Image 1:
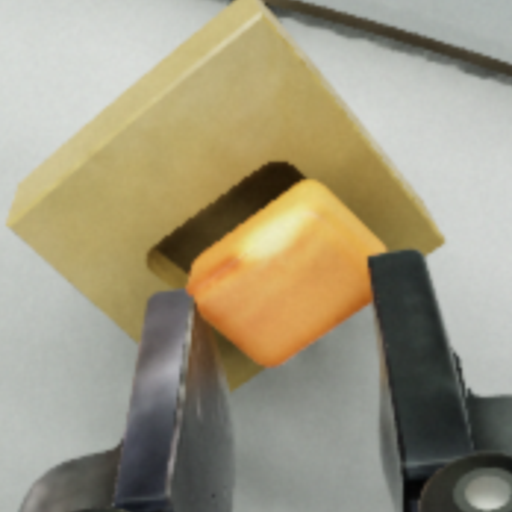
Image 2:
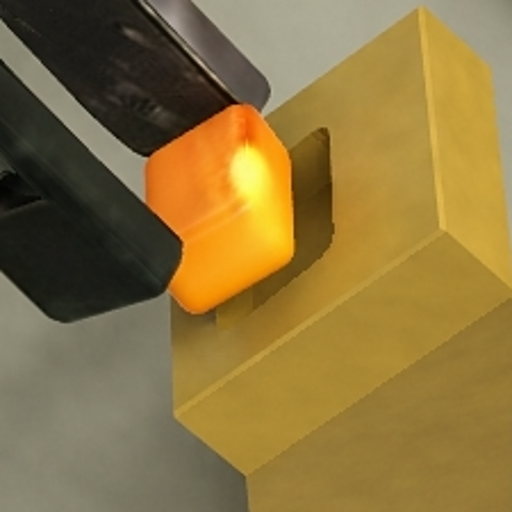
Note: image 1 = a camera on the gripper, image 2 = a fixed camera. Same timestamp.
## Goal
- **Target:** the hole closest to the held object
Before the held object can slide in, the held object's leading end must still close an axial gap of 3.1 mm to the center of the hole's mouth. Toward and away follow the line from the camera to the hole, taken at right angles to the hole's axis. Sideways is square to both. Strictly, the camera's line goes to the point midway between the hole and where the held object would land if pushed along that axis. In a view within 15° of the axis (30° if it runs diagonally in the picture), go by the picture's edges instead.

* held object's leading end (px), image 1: (287, 254)
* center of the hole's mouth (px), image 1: (255, 249)
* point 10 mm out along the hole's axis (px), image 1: (263, 287)
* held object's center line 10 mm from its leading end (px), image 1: (291, 284)
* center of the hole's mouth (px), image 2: (273, 228)
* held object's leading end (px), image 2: (246, 240)
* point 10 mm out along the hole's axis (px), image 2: (219, 182)
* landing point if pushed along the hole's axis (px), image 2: (263, 254)
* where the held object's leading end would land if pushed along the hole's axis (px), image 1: (284, 242)
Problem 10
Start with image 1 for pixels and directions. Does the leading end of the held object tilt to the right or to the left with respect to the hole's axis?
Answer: right
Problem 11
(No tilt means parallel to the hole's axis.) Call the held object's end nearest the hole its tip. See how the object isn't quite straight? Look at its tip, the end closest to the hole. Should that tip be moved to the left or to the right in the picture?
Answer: Left
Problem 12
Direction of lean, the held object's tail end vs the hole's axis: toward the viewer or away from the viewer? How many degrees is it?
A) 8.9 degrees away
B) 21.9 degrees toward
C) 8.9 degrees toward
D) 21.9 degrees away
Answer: C
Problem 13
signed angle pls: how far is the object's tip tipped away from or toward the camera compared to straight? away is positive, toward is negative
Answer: +8.9°
